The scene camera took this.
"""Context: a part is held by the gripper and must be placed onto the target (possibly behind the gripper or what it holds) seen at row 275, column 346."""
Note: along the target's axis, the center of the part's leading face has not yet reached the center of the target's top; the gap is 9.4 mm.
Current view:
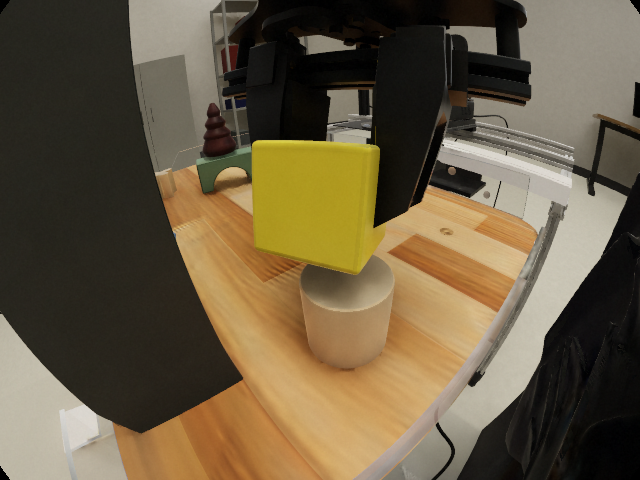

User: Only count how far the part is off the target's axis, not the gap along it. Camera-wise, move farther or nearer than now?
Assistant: Nearer

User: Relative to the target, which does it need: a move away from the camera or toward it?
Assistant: toward

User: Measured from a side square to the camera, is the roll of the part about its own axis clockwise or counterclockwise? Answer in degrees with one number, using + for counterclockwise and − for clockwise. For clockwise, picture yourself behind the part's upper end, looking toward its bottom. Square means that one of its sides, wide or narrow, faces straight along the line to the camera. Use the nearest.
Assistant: -22

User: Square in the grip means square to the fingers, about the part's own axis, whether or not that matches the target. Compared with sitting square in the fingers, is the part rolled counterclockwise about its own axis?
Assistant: Yes

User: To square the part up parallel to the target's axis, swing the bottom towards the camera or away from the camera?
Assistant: Away

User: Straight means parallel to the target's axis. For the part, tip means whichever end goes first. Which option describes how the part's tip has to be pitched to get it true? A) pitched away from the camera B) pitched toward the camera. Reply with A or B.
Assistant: A
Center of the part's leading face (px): (325, 244)
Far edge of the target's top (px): (344, 248)
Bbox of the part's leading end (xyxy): [252, 222, 385, 278]
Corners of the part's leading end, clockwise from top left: (252, 251), (304, 222), (385, 237), (358, 278)
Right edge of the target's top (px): (394, 272)
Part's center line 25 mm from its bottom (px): (329, 155)
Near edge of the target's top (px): (349, 310)
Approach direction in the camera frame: [0.07, 0.85, 0.52]
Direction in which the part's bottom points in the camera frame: [-0.04, 0.93, 0.36]
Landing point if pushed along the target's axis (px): (326, 270)
